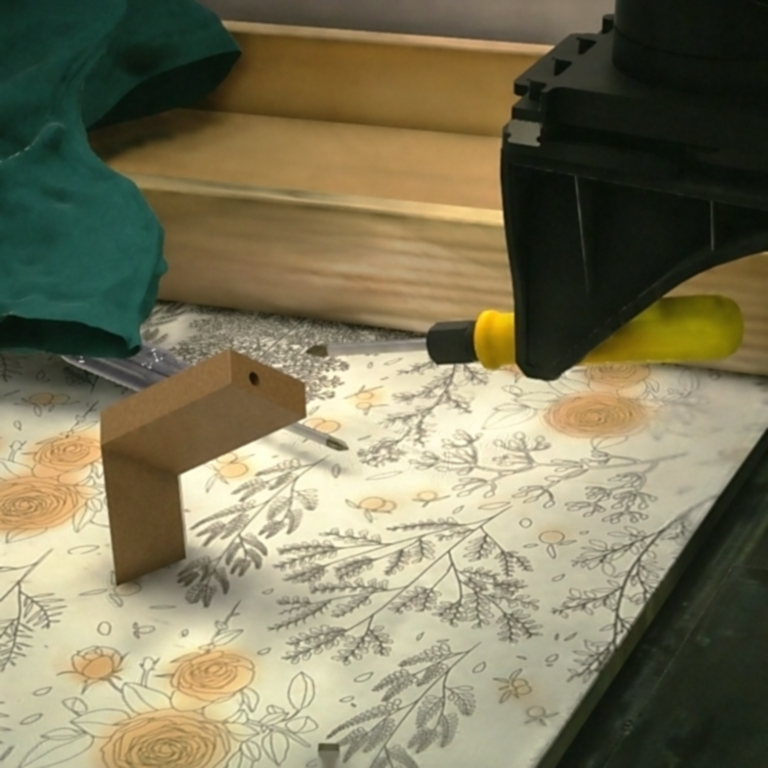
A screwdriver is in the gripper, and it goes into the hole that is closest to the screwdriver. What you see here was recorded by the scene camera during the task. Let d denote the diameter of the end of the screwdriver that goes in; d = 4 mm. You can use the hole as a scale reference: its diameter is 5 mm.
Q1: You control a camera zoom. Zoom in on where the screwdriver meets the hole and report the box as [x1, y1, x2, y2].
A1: [230, 250, 450, 470]
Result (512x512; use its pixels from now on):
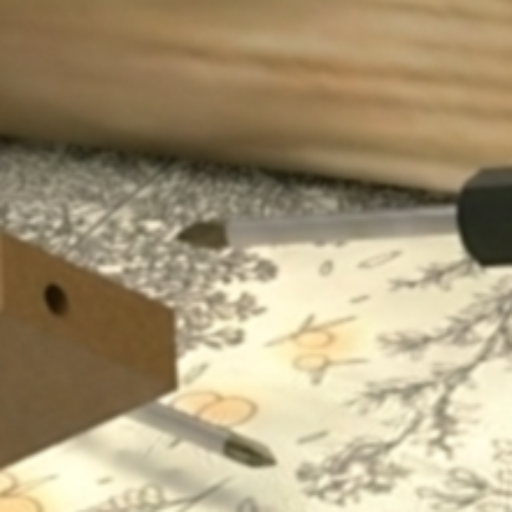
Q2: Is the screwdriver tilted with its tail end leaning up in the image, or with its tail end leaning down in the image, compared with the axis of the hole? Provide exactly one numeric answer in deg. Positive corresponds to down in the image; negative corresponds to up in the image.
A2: 19
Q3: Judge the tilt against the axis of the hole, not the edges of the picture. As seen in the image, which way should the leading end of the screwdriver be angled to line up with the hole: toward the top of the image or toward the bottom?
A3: bottom
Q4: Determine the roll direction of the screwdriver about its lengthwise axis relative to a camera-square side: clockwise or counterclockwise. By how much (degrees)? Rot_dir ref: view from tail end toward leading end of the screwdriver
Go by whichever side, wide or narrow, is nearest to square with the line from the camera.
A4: Unclear from this view: somewhere between 47° clockwise and 15° clockwise. I'd look again from closer, or from another side.
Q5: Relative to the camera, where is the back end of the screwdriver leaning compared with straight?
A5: Away from the camera
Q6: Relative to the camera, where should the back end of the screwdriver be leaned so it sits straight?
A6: Toward the camera
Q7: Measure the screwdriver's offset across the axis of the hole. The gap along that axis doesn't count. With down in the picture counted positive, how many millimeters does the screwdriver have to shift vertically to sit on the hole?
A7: 0.8 mm
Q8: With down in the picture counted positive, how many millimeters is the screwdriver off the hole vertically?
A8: -0.8 mm
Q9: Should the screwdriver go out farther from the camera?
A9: No
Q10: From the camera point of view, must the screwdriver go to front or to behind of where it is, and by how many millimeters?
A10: To front, 2.5 mm
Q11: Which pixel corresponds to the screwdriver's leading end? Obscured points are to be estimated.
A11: (177, 236)
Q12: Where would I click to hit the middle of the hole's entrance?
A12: (56, 300)
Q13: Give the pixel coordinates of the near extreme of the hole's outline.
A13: (46, 305)
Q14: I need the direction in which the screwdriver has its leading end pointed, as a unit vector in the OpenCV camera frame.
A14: [-0.88, 0.04, 0.47]
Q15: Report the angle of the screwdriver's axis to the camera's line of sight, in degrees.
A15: 60°
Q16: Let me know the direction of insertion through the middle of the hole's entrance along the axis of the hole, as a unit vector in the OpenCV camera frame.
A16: [-0.75, 0.34, 0.57]
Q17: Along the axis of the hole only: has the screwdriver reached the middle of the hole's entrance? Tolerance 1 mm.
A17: No
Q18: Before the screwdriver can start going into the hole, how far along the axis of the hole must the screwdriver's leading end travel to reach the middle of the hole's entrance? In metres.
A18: 0.0216 m
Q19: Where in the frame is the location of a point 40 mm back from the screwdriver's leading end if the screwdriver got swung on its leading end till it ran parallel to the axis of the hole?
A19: (398, 131)
